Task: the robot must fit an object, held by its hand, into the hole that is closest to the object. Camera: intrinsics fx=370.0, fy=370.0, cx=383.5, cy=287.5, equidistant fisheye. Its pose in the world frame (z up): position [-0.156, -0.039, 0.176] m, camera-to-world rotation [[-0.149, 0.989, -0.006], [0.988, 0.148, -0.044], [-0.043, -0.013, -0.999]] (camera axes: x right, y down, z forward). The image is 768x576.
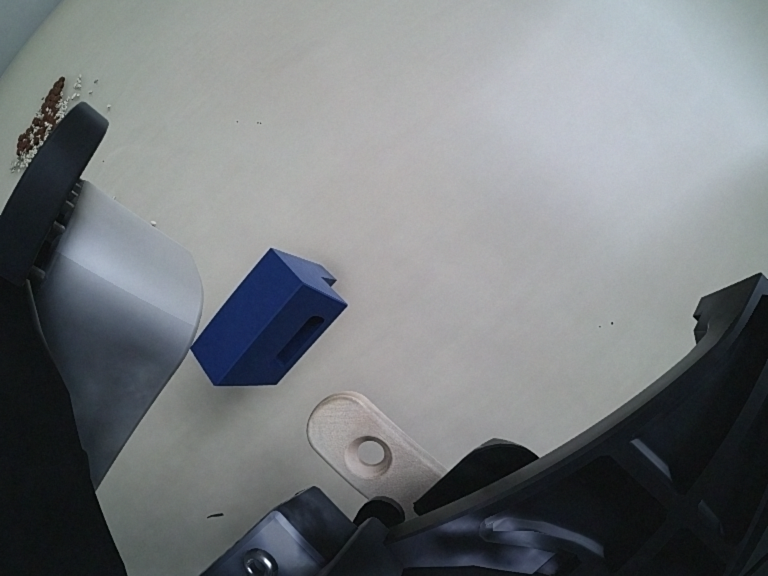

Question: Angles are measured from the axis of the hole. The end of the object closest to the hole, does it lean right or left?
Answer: It leans left.

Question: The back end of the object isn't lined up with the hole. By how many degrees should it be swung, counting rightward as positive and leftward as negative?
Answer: -3°

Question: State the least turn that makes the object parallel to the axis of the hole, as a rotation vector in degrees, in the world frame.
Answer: [8, -5, 0]

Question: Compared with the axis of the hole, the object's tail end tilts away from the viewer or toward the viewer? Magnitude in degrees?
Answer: Away, 9°

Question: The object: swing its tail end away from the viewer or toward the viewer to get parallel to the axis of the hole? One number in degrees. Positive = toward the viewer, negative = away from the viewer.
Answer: 9

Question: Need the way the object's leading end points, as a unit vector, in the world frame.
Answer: [-0.55, -0.82, -0.13]

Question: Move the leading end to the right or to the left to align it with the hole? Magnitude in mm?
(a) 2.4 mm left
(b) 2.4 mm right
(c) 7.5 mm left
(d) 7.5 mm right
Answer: d

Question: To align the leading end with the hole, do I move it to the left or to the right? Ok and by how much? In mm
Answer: Right, 7.5 mm

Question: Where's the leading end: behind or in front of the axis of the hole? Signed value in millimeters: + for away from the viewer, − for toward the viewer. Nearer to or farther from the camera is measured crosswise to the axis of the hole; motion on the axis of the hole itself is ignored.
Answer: 0.8
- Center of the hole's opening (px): (296, 343)
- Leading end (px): (319, 403)
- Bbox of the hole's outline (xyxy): [265, 314, 326, 368]
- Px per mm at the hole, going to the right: 2.9
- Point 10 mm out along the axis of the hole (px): (314, 364)
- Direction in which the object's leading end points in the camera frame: [-0.72, -0.67, 0.17]
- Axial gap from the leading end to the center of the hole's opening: 20.9 mm
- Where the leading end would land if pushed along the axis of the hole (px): (280, 357)
